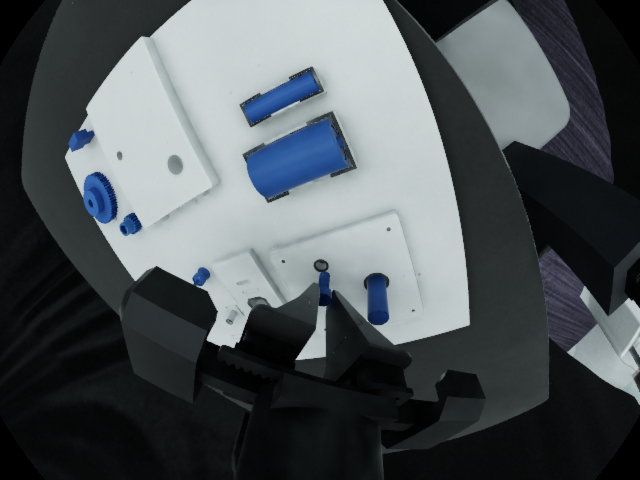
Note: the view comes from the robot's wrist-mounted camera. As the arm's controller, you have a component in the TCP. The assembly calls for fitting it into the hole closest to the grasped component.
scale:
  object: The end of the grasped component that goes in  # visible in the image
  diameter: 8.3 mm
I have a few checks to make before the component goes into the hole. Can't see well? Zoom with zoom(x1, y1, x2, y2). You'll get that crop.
zoom(260, 230, 360, 330)
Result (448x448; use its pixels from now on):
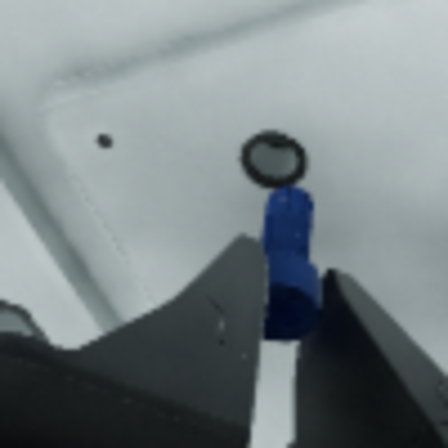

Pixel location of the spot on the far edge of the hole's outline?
(269, 179)

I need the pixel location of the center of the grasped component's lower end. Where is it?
(290, 204)

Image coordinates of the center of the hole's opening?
(273, 160)

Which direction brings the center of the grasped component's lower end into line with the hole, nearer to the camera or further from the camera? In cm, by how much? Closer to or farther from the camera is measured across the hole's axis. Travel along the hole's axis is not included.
0.03 cm nearer

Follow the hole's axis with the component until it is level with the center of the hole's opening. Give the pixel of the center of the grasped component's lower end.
(297, 167)

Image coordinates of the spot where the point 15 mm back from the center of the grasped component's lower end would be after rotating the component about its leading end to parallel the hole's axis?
(278, 259)

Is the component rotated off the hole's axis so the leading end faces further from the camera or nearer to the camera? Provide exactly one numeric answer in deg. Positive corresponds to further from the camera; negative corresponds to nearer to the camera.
1.5

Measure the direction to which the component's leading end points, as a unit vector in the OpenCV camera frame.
[0.08, -0.49, 0.87]

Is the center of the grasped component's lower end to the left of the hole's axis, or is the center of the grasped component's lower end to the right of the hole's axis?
right

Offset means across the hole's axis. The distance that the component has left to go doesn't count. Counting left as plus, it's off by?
-4.5 mm

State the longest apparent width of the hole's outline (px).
48

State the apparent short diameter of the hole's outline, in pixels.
38

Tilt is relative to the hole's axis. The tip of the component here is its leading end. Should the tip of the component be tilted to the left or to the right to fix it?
The tip should be tilted to the right.
